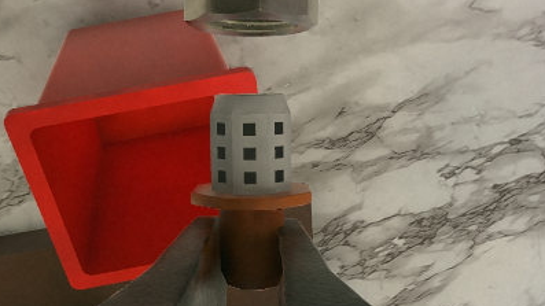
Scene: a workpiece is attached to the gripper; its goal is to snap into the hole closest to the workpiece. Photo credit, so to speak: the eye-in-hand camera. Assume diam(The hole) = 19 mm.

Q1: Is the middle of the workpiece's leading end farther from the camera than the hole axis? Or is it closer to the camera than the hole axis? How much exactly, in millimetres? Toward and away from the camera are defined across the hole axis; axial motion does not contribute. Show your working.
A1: Leading end at [250, 94], hole at [251, 27]
Gap along the axis ≈ 13.4 mm
Pushed straight in, it lands at [251, 30]
Its miss has a component of 3.0 px farther from the camera
Scale that way ≈ 0.76 px/mm
Offset = 3.0 / 0.76 = 3.9 mm
Answer: farther, 3.9 mm

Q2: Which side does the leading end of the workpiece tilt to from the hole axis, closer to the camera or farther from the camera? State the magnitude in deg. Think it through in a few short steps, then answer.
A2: Leading end at [250, 94]
30 mm back along its center line: [252, 230]
If it were straight, that would be at [248, 232]
The difference has a component of 1.5 px farther from the camera
At about 0.69 px/mm, that's 1.5 / 0.69 = 2.2 mm
Its rear end leans asin(2.2 / 30) = 4° that way, so its leading end points closer to the camera
Answer: closer, 4°

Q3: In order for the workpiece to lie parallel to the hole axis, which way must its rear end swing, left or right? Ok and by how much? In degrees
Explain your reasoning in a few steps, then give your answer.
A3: Leading end at [250, 94]
30 mm back along its center line: [252, 230]
If it were straight, that would be at [248, 232]
The difference has a component of 3.9 px right
At about 4.55 px/mm, that's 3.9 / 4.55 = 0.9 mm
Its rear end leans asin(0.9 / 30) = 2° that way, so its leading end points left
Answer: left, 2°

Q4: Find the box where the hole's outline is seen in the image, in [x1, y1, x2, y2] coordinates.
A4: [205, 19, 297, 34]

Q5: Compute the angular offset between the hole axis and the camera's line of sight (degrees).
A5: 81°

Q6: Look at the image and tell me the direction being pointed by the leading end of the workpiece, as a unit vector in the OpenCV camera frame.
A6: [-0.02, -0.99, -0.15]

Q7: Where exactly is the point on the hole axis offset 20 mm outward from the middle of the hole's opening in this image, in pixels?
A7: [249, 124]
